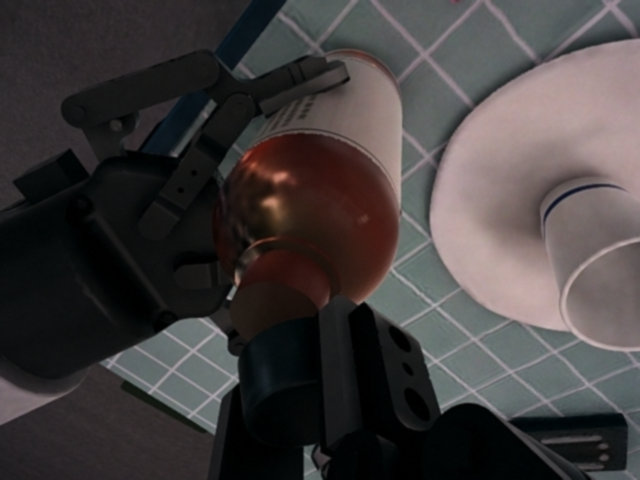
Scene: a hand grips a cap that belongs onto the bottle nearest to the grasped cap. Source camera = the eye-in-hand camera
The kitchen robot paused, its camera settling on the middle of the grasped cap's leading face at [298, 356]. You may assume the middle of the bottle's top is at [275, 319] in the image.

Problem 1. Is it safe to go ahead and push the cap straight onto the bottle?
Not yet. Swing the cap's back end 22 degrees to the left and 3 degrees nearer to the camera, pivoting on its leading end. Shift the cap 8.5 mm to the left and 2.5 mm nearer to the camera. Then slide it straight on.
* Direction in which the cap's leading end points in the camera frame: [-0.21, -0.64, 0.74]
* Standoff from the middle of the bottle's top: 7.6 mm
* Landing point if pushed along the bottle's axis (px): [304, 335]
